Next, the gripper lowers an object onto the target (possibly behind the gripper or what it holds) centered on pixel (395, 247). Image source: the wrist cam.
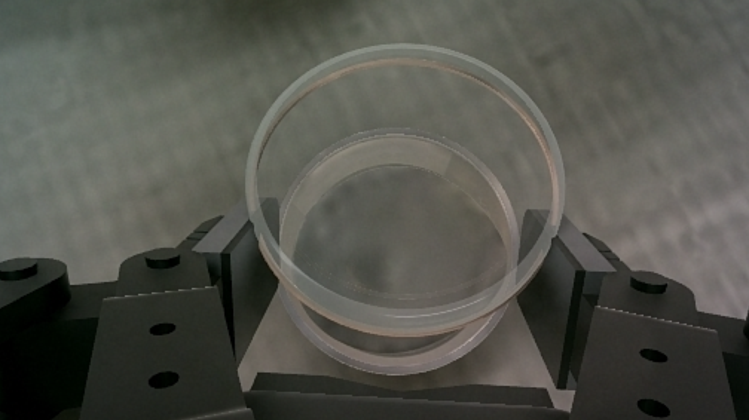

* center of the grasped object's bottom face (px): [403, 184]
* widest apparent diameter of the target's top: 253 px
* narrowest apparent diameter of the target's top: 247 px
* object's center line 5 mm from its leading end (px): [403, 172]
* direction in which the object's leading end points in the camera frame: [0.02, 0.40, 0.92]
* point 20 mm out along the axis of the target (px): [396, 236]
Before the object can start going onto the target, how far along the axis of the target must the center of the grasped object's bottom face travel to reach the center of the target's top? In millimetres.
Can't tell exactly from nearly end-on: probably 16 to 30 mm. A look from the side would settle it.
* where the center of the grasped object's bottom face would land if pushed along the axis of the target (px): [401, 201]
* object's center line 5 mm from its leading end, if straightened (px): [403, 179]
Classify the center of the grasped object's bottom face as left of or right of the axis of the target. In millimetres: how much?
right, 1.5 mm
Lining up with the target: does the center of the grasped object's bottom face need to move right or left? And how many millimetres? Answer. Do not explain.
left, 1.5 mm
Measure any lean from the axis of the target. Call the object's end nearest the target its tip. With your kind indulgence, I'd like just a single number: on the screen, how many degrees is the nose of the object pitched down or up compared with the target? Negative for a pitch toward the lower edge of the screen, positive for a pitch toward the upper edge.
-15°
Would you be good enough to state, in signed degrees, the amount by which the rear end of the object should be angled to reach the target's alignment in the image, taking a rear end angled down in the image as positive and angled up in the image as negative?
+15°
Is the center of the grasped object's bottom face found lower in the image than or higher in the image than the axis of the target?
higher
